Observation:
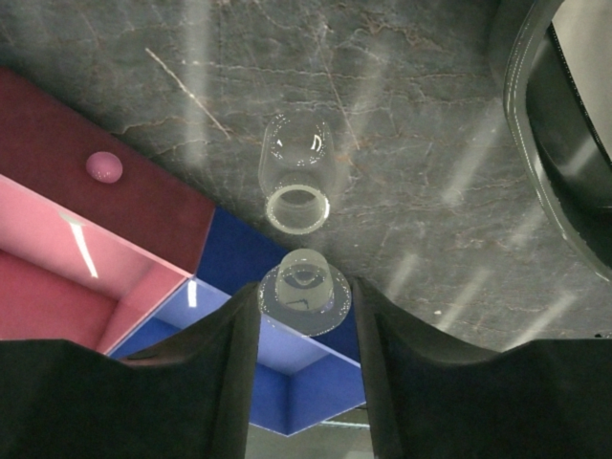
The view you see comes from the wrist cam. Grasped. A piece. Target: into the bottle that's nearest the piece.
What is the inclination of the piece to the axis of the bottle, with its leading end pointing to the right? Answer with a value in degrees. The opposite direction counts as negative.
0

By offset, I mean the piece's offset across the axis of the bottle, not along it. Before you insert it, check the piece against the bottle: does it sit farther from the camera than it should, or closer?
Farther

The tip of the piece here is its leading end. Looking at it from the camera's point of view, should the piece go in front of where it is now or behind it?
front

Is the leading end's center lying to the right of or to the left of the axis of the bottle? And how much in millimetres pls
Right, 3 mm

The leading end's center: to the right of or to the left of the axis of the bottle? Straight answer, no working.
Right

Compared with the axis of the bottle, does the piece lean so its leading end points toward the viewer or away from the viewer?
Away

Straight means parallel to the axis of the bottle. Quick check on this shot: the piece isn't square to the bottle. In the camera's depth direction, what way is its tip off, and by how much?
Away from the camera, 14°

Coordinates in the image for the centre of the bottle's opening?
[297, 210]

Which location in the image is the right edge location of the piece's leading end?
[328, 269]

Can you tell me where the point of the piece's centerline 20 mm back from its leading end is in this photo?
[304, 296]

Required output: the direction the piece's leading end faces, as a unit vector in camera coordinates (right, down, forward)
[-0.01, -0.45, 0.89]

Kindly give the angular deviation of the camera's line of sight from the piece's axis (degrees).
33 degrees

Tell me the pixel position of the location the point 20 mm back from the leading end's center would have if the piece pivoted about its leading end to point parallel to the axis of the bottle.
[304, 305]

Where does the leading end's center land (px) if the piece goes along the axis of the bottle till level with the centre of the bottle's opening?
[303, 224]
